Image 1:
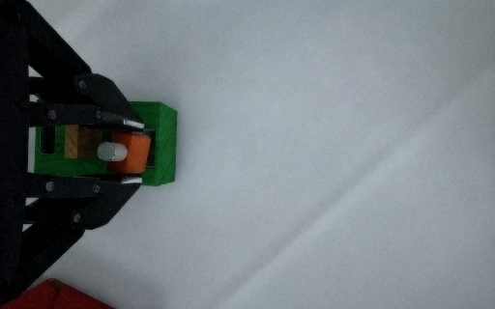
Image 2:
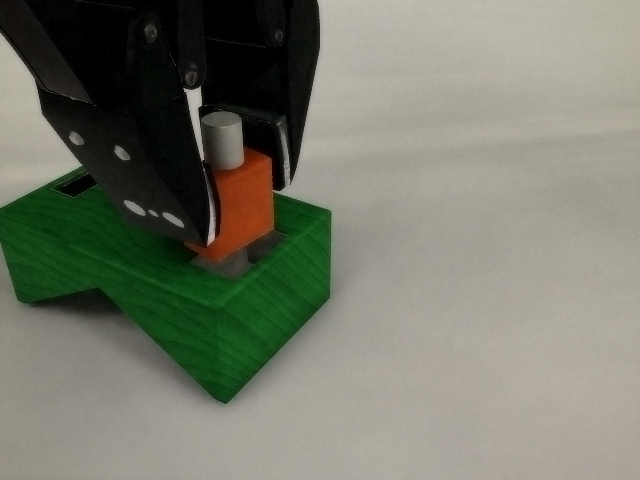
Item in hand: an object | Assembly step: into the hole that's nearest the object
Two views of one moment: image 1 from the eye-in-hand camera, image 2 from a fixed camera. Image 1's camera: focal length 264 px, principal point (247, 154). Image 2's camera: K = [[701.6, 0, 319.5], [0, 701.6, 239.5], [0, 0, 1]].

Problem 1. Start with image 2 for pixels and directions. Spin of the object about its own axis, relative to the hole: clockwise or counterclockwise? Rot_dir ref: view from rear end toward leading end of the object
Clockwise

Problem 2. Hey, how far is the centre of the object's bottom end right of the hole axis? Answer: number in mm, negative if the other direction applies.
-2

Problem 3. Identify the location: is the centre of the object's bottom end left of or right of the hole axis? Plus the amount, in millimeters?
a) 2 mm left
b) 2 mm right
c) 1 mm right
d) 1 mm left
a

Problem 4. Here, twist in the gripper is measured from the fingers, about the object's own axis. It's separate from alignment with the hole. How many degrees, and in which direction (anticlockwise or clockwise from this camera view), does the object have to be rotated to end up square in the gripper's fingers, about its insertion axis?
9.8°, anticlockwise

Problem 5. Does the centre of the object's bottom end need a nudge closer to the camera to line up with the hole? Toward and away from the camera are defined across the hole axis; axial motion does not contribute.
No

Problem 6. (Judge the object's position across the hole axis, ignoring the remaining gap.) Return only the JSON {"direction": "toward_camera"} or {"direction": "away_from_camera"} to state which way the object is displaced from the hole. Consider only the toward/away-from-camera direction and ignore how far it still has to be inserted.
{"direction": "toward_camera"}
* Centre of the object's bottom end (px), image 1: (138, 153)
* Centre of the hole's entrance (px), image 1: (142, 147)
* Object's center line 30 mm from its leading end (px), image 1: (112, 151)
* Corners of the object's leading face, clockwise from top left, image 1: (132, 133), (151, 137), (144, 172), (125, 168)
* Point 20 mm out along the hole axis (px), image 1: (127, 146)
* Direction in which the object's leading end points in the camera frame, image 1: [0.06, 0.01, 1.00]
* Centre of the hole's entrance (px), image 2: (240, 246)
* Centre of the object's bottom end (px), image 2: (230, 239)
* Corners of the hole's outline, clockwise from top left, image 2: (186, 260), (244, 217), (290, 233), (234, 279)
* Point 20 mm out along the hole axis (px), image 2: (235, 184)
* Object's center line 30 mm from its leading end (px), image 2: (222, 140)
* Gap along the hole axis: 4 mm
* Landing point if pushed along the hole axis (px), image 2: (231, 252)
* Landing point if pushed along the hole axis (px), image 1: (141, 153)
